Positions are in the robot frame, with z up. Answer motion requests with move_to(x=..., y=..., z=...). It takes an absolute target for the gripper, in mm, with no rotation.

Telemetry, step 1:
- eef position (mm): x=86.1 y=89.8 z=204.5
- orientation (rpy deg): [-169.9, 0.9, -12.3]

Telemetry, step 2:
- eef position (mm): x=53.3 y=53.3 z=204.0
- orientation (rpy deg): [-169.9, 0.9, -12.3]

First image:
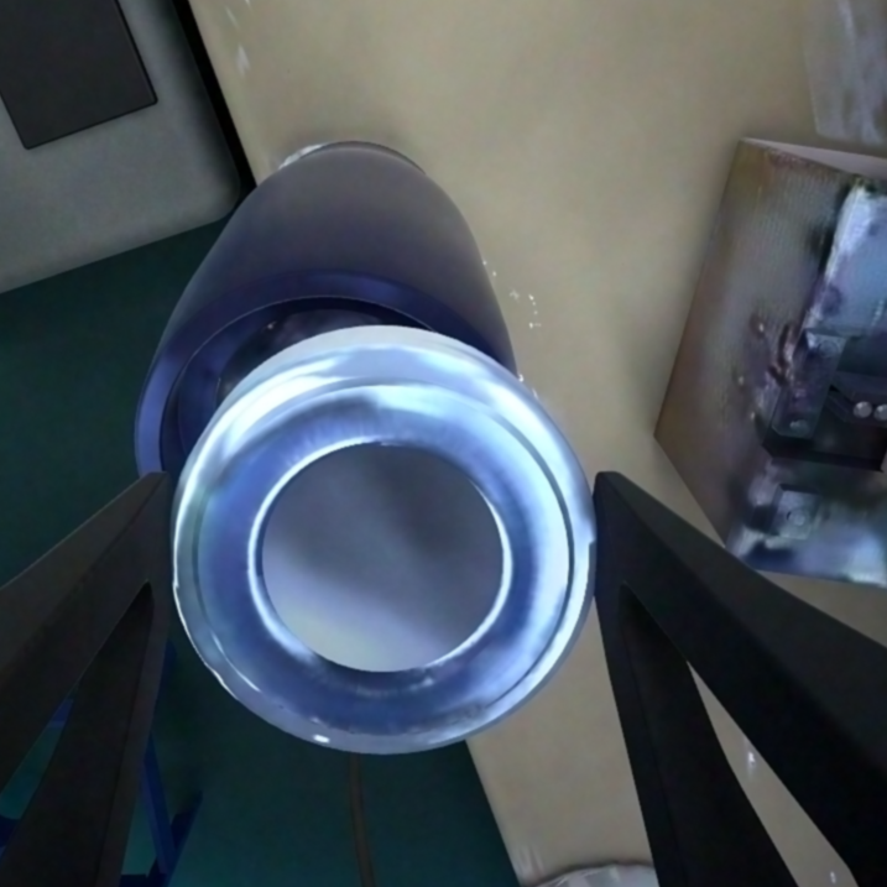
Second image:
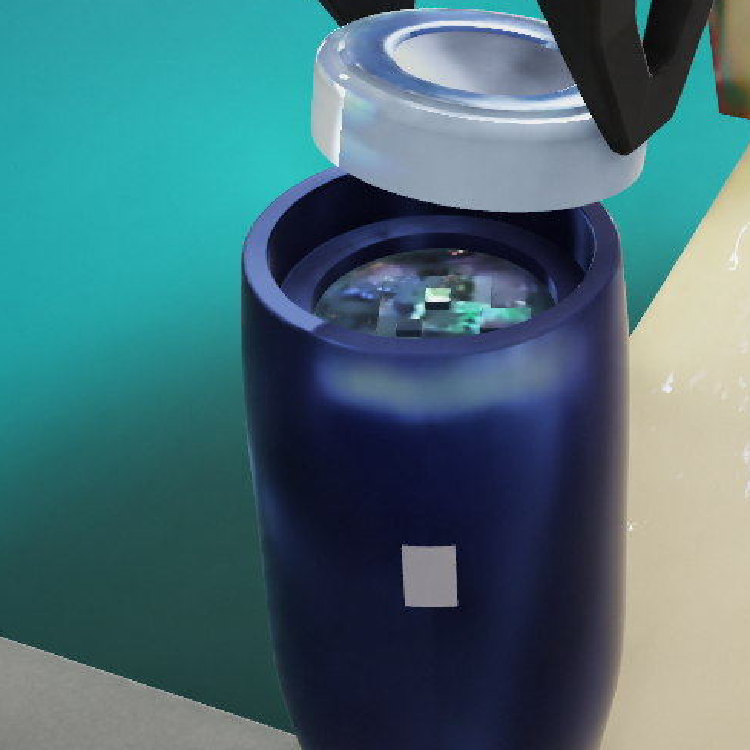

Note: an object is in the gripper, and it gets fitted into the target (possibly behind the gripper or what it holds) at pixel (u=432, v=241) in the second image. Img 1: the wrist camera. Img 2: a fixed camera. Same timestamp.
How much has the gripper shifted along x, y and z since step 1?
x=-32.8 y=-36.5 z=-0.5
